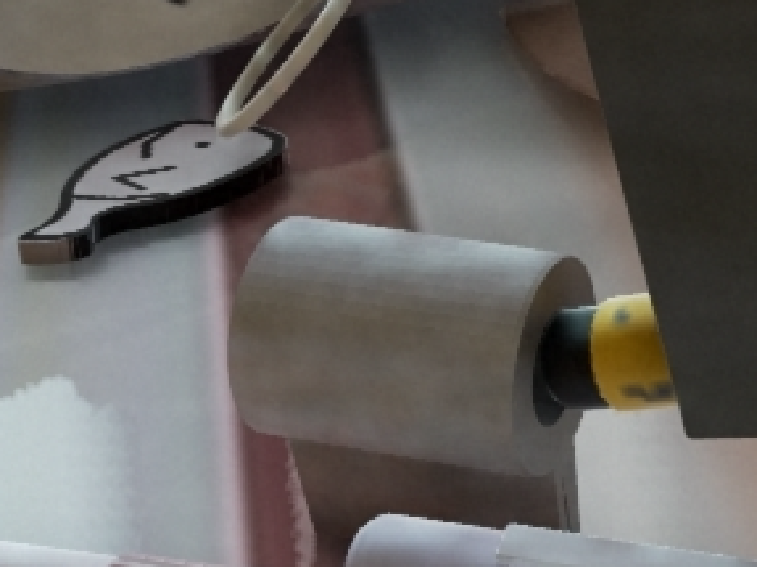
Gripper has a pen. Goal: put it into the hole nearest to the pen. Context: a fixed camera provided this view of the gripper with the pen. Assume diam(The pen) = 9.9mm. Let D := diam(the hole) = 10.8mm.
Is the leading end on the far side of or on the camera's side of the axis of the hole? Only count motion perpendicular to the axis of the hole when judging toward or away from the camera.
Camera's side
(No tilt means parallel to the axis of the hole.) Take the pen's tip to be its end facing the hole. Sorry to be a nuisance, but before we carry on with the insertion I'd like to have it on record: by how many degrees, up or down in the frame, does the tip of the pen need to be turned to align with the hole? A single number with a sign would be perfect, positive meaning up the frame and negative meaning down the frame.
+14°
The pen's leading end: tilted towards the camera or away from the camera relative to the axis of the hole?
Away
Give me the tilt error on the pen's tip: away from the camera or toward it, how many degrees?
Away from the camera, 8°
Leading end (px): [559, 362]
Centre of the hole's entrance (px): [556, 366]
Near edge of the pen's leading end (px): [534, 360]
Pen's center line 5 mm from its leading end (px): [611, 356]
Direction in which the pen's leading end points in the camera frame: [-0.94, 0.13, 0.33]
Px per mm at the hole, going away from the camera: 4.0
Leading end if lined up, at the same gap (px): [570, 368]
